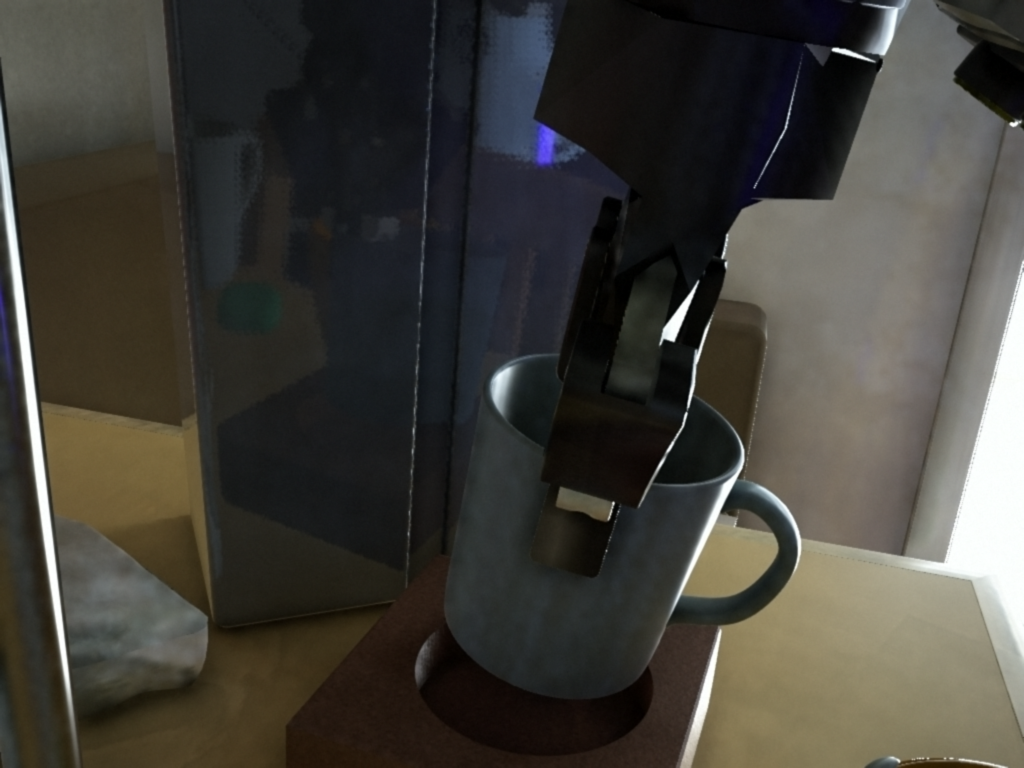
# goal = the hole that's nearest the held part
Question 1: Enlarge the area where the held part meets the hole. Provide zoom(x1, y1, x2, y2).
zoom(280, 258, 790, 768)
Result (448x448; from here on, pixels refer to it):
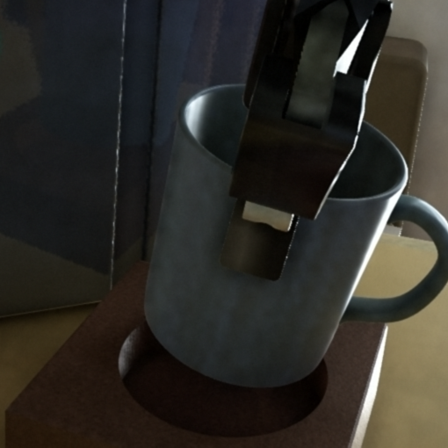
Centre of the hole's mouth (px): (223, 363)
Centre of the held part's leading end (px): (234, 320)
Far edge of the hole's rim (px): (229, 305)
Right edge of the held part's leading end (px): (325, 343)
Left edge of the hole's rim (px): (119, 351)
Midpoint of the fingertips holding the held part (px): (252, 258)
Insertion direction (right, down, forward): [-0.07, 0.93, 0.36]
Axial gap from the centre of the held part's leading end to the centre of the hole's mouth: 11.7 mm
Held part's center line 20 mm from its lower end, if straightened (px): (238, 279)
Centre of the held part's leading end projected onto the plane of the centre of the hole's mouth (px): (232, 343)
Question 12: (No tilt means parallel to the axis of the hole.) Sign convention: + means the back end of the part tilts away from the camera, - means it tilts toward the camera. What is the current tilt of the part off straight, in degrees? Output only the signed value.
-4
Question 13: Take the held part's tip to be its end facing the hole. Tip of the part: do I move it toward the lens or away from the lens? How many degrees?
Toward the lens, 4°
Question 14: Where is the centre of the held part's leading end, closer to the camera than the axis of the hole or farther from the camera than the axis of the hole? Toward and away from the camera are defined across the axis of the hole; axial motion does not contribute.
Farther
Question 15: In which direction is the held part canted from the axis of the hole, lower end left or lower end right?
Left
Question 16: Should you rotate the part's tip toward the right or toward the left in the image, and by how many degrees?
Toward the right, 10°
